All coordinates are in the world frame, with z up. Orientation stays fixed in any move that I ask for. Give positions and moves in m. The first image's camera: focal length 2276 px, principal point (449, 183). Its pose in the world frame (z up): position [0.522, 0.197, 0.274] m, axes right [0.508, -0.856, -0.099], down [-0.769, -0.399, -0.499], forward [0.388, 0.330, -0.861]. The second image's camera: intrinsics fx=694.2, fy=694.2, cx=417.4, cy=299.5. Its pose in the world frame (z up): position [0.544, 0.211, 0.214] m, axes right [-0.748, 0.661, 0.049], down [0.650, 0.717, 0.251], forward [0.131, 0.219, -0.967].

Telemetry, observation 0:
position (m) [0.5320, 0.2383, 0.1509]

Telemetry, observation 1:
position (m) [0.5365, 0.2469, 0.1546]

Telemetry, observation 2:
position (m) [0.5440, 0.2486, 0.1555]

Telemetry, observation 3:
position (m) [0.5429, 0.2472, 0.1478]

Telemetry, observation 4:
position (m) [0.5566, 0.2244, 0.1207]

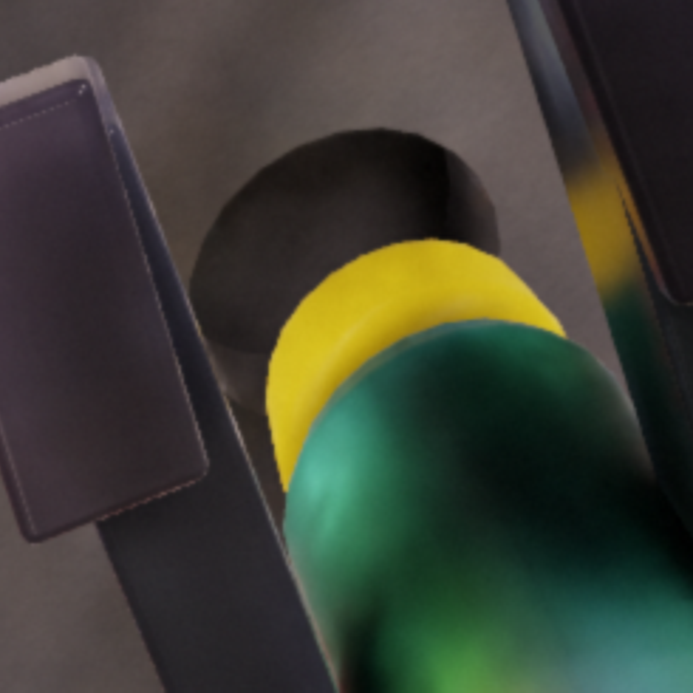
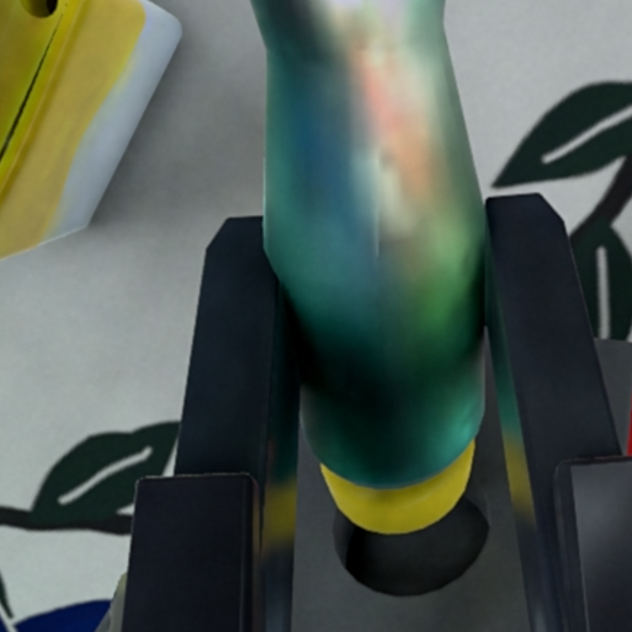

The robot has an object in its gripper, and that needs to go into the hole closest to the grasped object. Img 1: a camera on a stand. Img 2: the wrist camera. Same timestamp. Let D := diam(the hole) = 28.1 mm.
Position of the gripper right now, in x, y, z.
[0.5566, 0.2244, 0.1207]
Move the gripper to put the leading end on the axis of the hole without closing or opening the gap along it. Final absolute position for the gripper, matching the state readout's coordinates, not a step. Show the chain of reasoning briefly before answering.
Now at [0.5566, 0.2244, 0.1207]
Move by [0.0002, 0.0009, 0.0018]
x: 0.5566 + 0.0002 = 0.5568
y: 0.2244 + 0.0009 = 0.2253
z: 0.1207 + 0.0018 = 0.1225
Final answer: [0.5568, 0.2253, 0.1225]
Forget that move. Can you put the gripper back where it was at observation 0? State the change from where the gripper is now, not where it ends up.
[-0.0246, 0.0139, 0.0302]
